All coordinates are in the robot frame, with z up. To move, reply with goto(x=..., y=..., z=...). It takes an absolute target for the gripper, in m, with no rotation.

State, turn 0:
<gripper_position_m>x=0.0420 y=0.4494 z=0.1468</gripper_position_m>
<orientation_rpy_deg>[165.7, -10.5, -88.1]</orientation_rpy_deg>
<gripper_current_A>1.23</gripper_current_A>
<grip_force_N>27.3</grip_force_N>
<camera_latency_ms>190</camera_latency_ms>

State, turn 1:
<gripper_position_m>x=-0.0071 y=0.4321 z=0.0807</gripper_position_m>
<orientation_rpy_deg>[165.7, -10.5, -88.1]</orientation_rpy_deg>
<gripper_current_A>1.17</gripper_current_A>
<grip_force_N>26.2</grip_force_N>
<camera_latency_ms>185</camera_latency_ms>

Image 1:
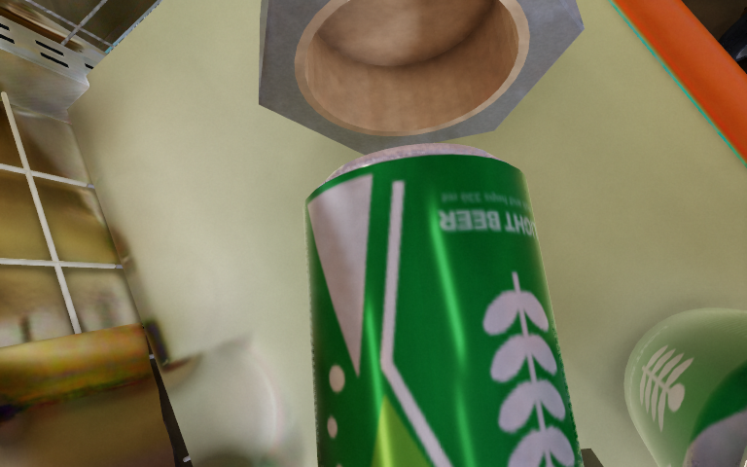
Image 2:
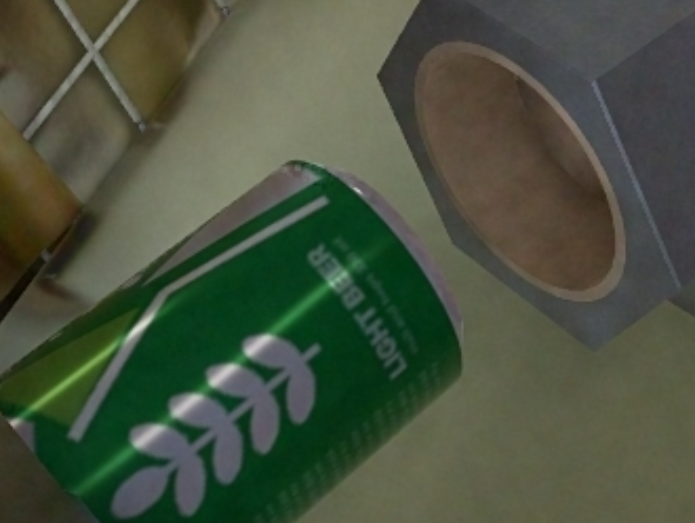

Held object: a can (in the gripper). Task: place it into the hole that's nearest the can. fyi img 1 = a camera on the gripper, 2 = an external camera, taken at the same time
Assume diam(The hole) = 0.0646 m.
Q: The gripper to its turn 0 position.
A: goto(x=0.0420, y=0.4494, z=0.1468)
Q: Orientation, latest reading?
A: [165.7, -10.5, -88.1]
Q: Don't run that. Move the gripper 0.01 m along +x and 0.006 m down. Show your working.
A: Now at x=-0.0071 y=0.4321 z=0.0807
Move by x=0.0100 y=0.0000 z=-0.0060
x: -0.0071 + 0.0100 = 0.0029
y: 0.4321 + 0.0000 = 0.4321
z: 0.0807 - 0.0060 = 0.0747
=> goto(x=0.0029, y=0.4321, z=0.0747)
